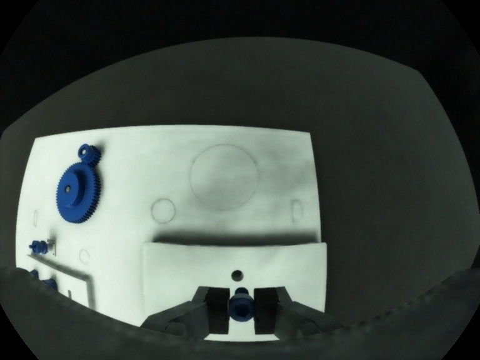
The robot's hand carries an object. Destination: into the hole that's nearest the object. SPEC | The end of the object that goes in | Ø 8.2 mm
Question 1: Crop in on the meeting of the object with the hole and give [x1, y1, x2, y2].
[210, 250, 310, 350]
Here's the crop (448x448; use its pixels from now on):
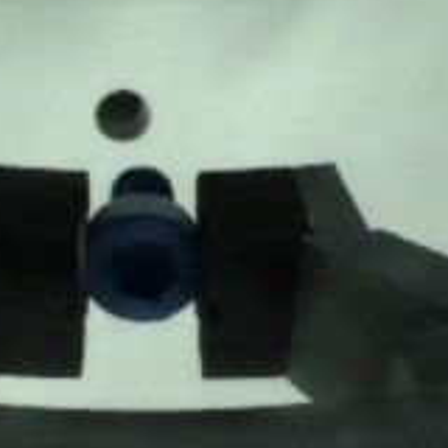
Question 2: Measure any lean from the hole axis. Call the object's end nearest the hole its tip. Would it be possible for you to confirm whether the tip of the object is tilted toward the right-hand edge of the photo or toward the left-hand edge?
It is tilted toward the right-hand edge.
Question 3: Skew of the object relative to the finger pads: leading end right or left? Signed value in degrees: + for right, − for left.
1
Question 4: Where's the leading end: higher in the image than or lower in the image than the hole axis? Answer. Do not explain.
lower
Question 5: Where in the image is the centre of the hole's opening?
(123, 115)
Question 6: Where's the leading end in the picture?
(141, 193)
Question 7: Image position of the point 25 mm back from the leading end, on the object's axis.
(140, 259)
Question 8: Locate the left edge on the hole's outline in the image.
(96, 115)
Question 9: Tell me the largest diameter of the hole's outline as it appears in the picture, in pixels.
54 px
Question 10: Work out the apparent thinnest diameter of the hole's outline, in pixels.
50 px
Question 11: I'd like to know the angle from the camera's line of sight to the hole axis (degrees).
13 deg
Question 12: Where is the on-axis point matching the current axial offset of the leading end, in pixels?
(143, 165)
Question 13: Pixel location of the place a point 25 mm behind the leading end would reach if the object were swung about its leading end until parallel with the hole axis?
(166, 262)
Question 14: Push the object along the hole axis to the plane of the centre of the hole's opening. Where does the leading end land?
(122, 138)
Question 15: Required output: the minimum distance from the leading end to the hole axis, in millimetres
4.1 mm
